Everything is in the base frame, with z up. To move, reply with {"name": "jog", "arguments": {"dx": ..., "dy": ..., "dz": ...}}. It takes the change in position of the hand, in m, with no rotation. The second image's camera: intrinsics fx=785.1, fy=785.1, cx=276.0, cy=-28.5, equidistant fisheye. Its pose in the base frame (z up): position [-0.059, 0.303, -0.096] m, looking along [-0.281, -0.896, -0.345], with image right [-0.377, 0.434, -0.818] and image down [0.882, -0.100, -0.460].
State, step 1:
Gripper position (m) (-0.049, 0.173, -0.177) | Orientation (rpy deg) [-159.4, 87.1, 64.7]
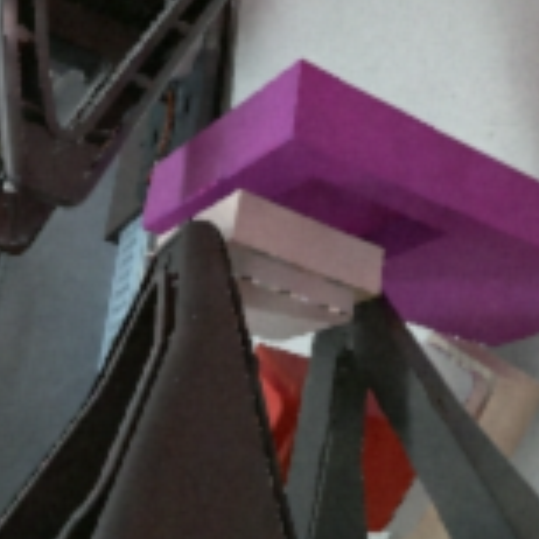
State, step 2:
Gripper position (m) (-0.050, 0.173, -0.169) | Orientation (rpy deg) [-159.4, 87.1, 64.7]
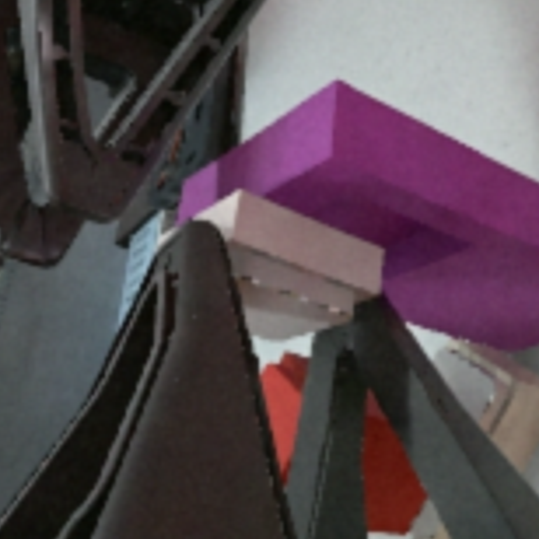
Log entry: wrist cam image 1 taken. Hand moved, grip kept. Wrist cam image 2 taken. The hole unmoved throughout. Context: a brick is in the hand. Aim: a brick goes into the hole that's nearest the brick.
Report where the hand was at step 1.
(-0.049, 0.173, -0.177)
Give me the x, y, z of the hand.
(-0.050, 0.173, -0.169)
